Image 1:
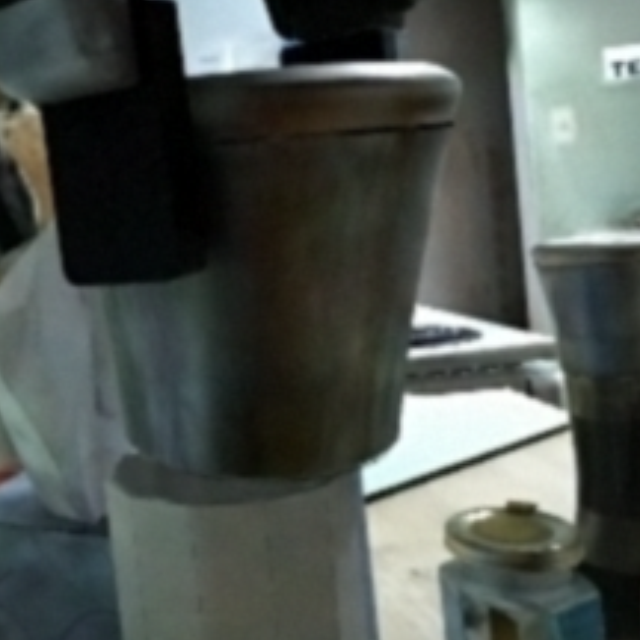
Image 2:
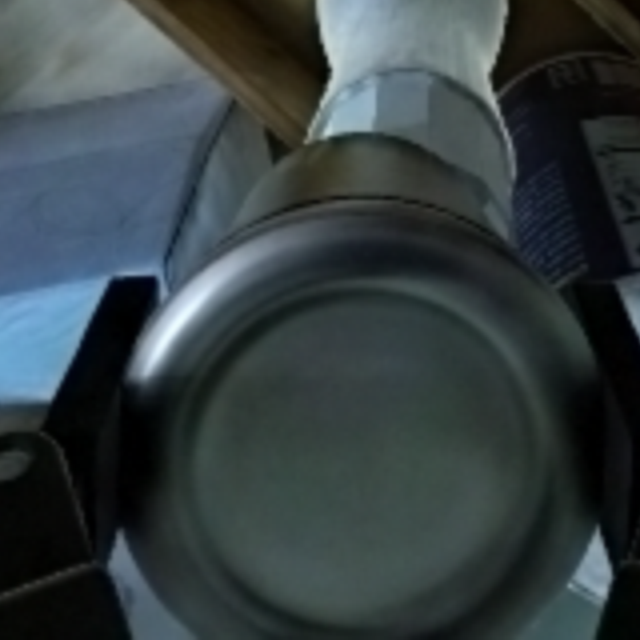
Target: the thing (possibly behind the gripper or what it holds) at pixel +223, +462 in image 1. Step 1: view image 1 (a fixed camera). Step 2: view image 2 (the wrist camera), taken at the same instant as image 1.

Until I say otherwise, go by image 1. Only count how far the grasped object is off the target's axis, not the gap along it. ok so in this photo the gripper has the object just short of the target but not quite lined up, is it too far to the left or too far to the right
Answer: too far to the right

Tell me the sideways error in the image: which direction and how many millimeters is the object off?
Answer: Right, 6.3 mm

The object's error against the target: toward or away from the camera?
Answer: Away

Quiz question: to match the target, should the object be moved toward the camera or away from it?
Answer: Toward it

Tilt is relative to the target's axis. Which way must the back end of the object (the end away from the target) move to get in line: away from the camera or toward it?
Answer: Away from the camera

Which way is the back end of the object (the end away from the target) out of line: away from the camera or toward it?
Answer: Toward it

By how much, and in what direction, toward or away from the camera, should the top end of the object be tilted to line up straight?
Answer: 6° away from the camera

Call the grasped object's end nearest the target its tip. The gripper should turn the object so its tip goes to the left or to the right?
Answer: So the tip goes to the right.
